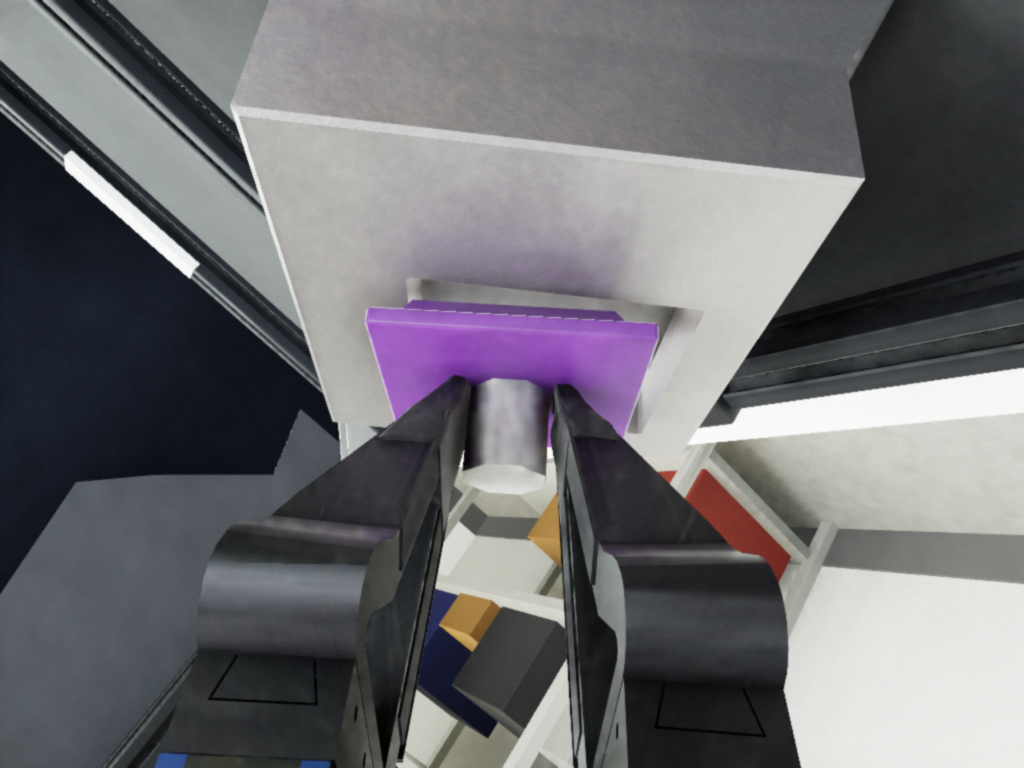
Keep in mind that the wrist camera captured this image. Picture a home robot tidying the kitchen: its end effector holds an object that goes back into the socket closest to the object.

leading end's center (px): (512, 355)
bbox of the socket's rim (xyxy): [405, 276, 705, 434]
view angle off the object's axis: 61 degrees
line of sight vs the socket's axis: 60 degrees
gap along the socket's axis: 2.1 mm
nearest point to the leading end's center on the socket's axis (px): (540, 375)
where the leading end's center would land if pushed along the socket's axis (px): (513, 346)
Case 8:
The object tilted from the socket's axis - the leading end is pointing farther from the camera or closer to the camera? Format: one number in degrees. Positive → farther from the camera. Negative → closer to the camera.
-1
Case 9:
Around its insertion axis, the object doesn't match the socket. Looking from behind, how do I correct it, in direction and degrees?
Clockwise by 3°
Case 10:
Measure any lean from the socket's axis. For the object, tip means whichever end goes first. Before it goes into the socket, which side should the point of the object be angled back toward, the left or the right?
It should be angled back toward the right.
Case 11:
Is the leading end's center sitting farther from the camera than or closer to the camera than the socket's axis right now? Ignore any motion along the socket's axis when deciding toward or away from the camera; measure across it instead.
closer
